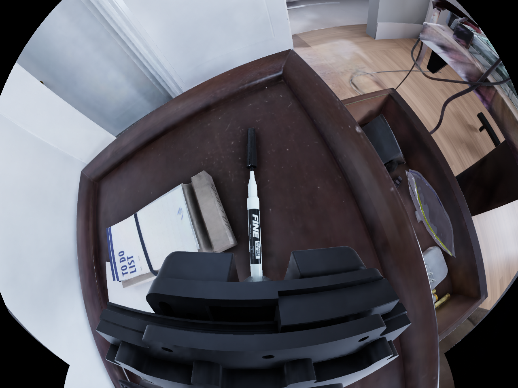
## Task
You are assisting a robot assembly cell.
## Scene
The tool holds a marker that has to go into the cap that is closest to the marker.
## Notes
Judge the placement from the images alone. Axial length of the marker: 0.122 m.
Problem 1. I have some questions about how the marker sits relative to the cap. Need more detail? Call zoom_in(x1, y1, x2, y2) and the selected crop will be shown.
zoom_in(200, 130, 300, 230)
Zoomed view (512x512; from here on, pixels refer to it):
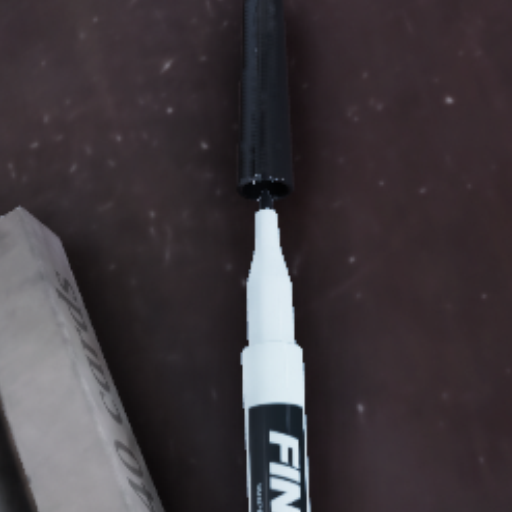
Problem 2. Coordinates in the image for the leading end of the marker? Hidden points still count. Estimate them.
(265, 189)
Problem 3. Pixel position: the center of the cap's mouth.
(265, 190)
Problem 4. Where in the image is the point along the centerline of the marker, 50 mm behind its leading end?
(276, 440)
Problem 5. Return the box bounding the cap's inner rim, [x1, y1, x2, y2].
[242, 181, 287, 200]
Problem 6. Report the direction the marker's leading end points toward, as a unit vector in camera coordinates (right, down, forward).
[-0.05, -0.93, 0.35]
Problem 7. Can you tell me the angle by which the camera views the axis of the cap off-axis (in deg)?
65°
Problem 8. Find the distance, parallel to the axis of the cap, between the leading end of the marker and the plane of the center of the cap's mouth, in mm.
0.6 mm
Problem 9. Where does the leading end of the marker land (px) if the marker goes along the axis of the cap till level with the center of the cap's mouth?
(265, 186)
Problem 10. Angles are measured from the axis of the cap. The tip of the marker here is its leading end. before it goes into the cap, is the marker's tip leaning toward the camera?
no
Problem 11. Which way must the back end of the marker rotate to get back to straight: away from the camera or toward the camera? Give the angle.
Away from the camera, 4°
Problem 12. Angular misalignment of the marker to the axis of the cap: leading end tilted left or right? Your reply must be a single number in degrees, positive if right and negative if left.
-1
